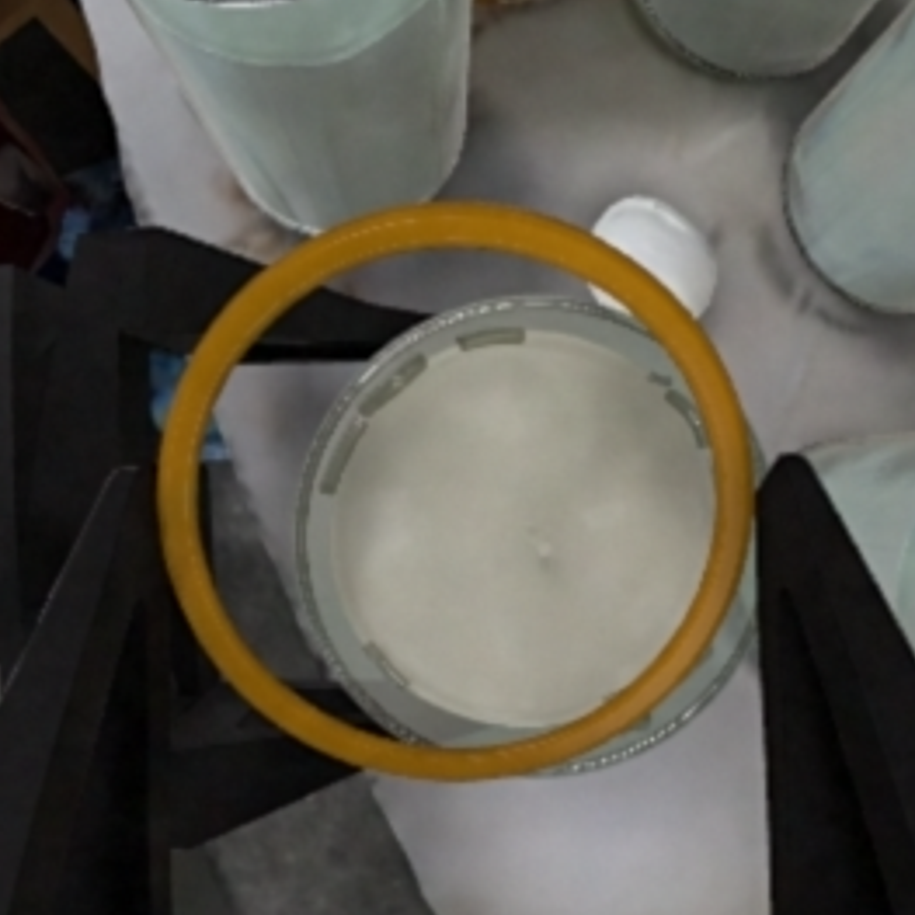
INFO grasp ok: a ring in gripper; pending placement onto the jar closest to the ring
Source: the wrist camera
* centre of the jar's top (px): x=539, y=540
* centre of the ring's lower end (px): x=456, y=497
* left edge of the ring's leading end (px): x=169, y=495
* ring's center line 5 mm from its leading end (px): x=456, y=508
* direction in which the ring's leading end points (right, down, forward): [-0.03, -0.12, 0.99]
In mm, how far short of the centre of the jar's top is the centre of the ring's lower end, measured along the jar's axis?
Unclear when looking along the axis: about 5 to 21 mm. A side view would settle it.
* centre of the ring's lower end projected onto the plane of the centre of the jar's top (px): x=458, y=495
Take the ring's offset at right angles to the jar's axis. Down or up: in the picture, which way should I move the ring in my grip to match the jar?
down
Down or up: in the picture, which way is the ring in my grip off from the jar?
up
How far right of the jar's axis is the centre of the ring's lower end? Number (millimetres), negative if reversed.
-11.4
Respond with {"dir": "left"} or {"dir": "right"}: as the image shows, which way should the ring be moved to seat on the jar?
{"dir": "right"}
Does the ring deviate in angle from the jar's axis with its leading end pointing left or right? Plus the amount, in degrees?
left, 1°
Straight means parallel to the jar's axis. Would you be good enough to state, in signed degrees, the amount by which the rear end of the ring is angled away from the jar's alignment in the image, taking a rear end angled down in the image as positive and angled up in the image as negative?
+13°
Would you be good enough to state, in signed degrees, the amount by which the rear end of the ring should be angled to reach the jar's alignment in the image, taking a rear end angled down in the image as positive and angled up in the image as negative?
-13°
